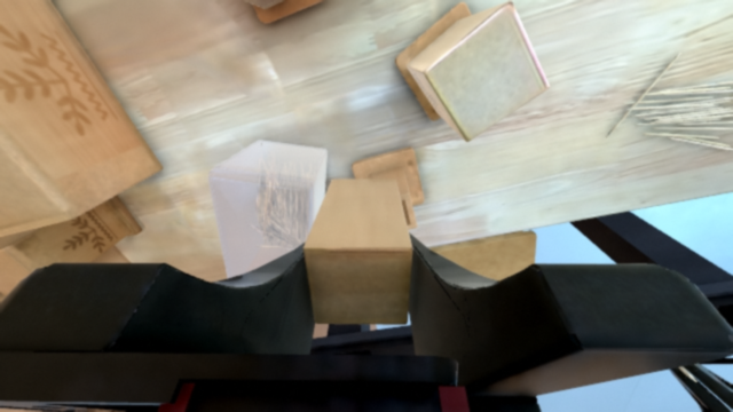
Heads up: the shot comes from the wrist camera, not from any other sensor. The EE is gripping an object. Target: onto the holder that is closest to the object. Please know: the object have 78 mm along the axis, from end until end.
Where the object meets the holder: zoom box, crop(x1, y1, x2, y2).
crop(210, 110, 480, 380)
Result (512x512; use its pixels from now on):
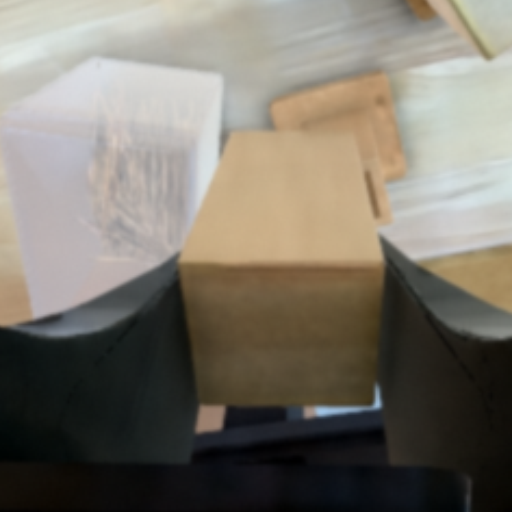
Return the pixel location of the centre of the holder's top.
(346, 201)
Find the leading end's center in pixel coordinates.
(293, 186)
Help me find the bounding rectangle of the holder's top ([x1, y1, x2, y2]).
[295, 157, 395, 241]
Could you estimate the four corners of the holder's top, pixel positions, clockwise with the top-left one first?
(295, 176), (379, 157), (395, 224), (317, 241)
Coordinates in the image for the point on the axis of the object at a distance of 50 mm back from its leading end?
(288, 267)
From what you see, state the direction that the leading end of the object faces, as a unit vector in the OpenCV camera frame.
[0.02, -0.43, 0.90]
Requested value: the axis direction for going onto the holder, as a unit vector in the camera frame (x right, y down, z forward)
[0.03, -0.51, 0.86]
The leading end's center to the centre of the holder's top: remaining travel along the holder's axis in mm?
8 mm
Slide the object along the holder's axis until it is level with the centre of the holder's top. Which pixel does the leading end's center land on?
(293, 175)
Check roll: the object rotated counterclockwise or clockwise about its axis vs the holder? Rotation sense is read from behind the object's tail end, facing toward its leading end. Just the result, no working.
clockwise
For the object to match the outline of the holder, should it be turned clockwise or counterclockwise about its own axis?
counterclockwise
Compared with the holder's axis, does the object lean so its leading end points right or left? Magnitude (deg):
left, 0.7°
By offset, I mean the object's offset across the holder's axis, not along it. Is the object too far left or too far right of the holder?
left
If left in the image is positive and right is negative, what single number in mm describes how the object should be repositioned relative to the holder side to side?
-20 mm
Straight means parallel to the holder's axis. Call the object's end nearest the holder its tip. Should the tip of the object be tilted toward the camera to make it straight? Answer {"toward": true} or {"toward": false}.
{"toward": true}
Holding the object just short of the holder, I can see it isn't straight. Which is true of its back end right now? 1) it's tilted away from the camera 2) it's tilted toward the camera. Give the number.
2
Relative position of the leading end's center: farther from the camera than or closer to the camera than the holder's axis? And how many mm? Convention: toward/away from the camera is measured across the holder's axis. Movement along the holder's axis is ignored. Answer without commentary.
closer, 12 mm
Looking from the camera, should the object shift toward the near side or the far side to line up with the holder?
Far side
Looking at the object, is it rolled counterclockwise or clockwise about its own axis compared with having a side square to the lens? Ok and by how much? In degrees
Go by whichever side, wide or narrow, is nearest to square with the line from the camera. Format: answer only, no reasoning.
counterclockwise, 4.1°
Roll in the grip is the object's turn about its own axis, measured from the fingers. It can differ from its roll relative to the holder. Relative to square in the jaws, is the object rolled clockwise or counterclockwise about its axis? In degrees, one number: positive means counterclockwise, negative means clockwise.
0.5
